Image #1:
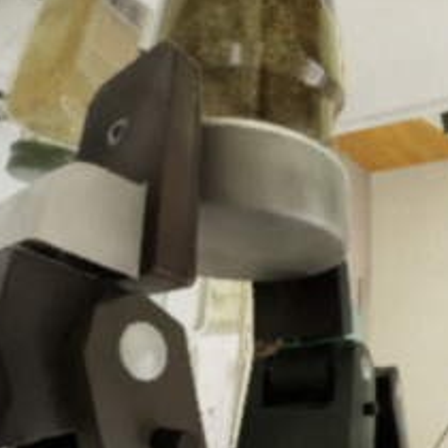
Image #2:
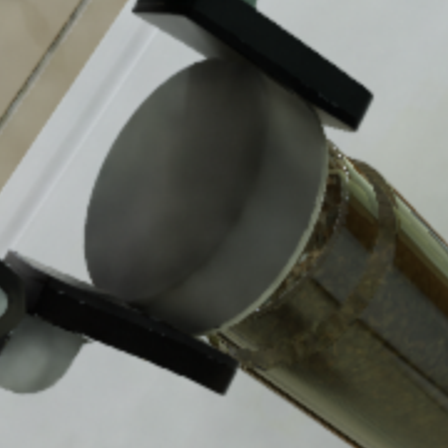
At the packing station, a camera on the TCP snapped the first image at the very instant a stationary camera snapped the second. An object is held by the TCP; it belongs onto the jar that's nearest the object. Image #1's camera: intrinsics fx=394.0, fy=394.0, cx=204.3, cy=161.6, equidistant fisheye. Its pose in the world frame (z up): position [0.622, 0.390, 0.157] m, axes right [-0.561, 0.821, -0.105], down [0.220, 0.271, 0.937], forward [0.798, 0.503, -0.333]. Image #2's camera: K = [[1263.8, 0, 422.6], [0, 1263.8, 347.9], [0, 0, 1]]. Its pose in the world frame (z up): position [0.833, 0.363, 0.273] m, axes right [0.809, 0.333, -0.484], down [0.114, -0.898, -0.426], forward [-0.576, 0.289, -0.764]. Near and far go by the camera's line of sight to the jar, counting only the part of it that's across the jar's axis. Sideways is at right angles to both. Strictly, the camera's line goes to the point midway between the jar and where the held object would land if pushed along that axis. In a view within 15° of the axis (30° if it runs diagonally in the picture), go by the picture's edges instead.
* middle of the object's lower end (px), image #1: (230, 186)
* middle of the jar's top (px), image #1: (236, 160)
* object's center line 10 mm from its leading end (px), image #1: (225, 235)
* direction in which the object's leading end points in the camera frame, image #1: [0.11, -0.86, 0.49]
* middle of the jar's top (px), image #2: (252, 223)
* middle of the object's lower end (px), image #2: (230, 212)
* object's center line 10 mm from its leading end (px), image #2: (185, 186)
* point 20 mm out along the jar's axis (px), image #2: (179, 161)
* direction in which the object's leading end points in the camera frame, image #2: [0.62, 0.34, 0.70]
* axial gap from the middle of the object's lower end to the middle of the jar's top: 6 mm
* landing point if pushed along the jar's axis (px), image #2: (250, 229)
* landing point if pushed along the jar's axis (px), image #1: (232, 159)

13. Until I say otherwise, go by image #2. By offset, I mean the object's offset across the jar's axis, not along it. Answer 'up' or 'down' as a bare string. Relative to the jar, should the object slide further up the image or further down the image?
up

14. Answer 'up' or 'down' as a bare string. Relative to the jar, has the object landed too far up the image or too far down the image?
down

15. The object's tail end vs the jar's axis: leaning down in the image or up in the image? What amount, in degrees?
down, 9°

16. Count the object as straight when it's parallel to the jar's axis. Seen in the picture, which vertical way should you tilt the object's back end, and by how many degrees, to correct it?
Up, 9°

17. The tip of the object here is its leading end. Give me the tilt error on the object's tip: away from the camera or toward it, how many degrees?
Toward the camera, 5°

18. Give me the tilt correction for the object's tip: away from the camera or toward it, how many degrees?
Away from the camera, 5°

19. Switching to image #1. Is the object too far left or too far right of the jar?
left
